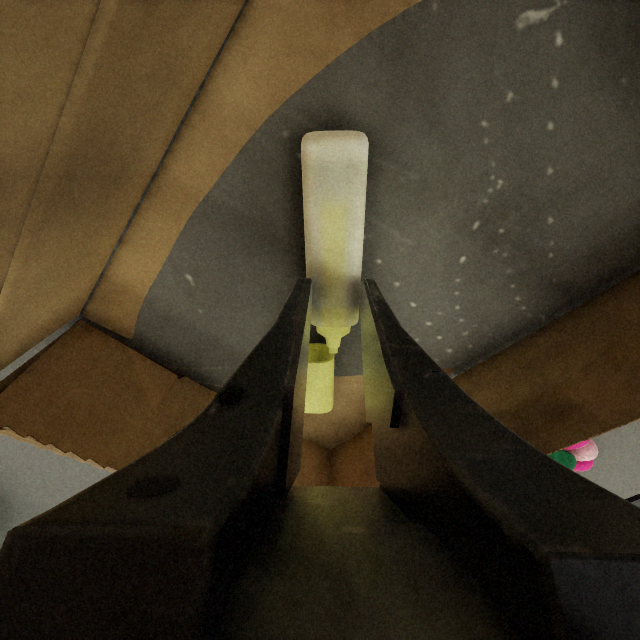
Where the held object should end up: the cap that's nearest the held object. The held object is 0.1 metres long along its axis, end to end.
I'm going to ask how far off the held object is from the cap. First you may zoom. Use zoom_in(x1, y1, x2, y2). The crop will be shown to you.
zoom_in(250, 270, 420, 440)
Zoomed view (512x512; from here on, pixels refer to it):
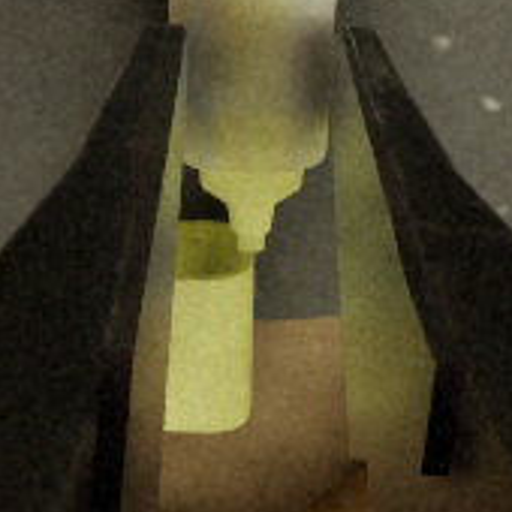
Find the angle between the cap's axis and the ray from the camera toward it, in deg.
48
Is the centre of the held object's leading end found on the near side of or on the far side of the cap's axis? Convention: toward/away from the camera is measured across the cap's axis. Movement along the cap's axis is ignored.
Near side
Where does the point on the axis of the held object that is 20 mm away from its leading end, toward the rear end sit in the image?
(251, 157)
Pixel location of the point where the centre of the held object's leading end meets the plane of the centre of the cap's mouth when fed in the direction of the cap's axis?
(250, 256)
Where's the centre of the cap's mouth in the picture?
(186, 249)
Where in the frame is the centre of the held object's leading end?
(250, 248)
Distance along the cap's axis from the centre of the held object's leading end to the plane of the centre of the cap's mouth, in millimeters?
2 mm
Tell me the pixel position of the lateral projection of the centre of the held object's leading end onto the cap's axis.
(186, 241)
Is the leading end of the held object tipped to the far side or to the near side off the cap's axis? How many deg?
1° to the far side
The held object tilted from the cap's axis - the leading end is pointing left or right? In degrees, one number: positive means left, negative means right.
0
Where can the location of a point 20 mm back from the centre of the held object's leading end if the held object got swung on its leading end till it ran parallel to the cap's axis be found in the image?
(251, 155)
